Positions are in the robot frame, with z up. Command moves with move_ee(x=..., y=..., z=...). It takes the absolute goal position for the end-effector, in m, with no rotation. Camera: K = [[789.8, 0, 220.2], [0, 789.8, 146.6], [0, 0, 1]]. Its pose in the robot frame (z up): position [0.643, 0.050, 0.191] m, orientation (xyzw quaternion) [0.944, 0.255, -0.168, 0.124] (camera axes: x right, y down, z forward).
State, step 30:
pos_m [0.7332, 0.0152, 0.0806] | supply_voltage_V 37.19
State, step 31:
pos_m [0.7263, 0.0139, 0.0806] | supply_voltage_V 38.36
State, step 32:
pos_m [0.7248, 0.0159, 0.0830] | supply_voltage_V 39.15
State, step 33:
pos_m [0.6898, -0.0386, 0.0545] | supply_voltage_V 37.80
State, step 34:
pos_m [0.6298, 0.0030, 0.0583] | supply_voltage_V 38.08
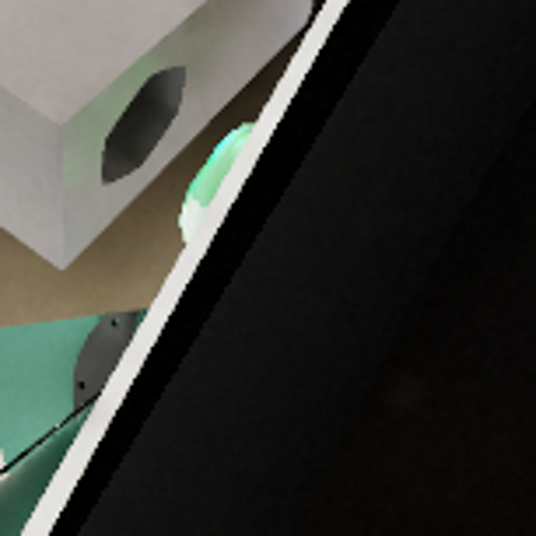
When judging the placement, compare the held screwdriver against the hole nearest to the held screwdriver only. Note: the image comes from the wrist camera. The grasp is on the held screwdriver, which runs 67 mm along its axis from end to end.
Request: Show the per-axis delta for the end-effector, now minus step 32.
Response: [-0.0950, -0.0129, -0.0247]
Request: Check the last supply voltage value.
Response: 38.08 V
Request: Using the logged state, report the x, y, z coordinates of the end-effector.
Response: [0.6298, 0.0030, 0.0583]
